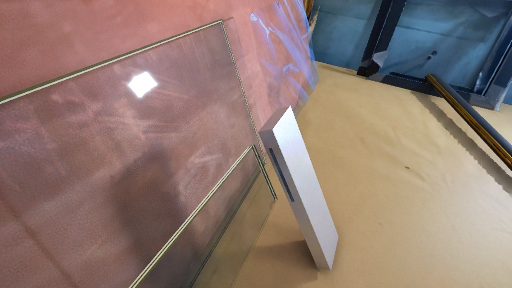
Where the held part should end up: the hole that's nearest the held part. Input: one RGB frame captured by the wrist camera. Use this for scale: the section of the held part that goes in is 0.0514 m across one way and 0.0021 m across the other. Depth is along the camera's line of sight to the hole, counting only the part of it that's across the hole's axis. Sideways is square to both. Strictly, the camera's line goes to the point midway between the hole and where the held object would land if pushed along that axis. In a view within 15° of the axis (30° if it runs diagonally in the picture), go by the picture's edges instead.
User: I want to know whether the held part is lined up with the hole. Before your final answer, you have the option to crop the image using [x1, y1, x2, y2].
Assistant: [110, 28, 370, 288]
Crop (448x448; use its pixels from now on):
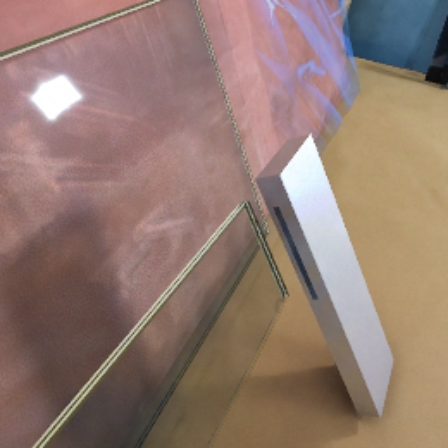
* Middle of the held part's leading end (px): (268, 248)
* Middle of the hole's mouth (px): (296, 255)
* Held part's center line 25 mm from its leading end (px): (244, 286)
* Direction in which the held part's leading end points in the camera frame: [0.41, -0.51, 0.75]
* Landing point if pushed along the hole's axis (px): (275, 237)
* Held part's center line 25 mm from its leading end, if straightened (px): (243, 287)
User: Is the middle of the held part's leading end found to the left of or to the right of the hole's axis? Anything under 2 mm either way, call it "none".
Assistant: Left
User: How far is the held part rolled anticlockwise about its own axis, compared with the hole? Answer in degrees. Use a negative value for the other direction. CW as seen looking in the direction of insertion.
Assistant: 0
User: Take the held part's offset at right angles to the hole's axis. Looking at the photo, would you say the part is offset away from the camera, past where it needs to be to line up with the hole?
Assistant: No
